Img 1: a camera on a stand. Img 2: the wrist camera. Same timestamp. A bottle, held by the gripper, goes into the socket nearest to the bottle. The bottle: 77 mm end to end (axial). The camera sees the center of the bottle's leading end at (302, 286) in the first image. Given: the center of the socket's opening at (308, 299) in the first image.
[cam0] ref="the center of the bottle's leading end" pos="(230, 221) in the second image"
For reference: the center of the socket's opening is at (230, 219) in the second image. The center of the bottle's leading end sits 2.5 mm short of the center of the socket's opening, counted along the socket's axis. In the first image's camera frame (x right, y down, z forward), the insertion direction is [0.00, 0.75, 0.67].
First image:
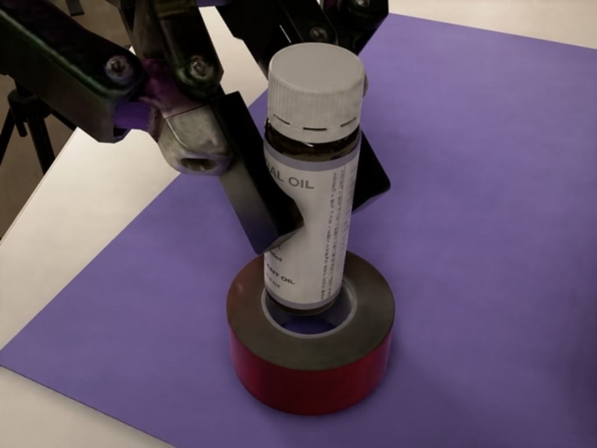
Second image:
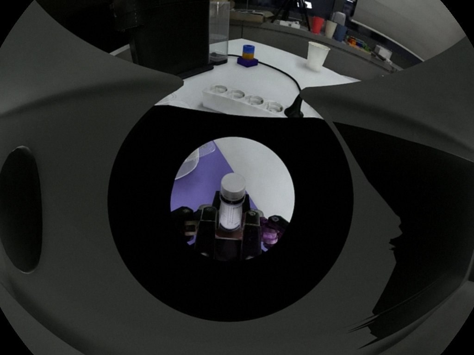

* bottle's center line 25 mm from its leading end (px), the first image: (306, 230)
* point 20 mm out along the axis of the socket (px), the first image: (309, 252)
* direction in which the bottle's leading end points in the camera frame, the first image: [-0.04, 0.71, 0.71]
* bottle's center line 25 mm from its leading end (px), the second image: (230, 211)
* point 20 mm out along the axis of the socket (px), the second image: (230, 212)
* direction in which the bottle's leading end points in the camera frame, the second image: [-0.07, 0.63, 0.77]
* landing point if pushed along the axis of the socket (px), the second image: (229, 222)
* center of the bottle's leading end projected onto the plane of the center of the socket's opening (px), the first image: (302, 292)

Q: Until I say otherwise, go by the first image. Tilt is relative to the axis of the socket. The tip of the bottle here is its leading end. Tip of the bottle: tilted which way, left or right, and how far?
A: 2° to the left

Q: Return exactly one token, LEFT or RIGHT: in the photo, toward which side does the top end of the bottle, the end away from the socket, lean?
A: RIGHT

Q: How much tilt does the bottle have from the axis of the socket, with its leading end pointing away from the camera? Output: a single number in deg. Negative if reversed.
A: +3

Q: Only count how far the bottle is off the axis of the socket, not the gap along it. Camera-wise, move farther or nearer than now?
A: Nearer

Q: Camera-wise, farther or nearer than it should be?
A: Farther
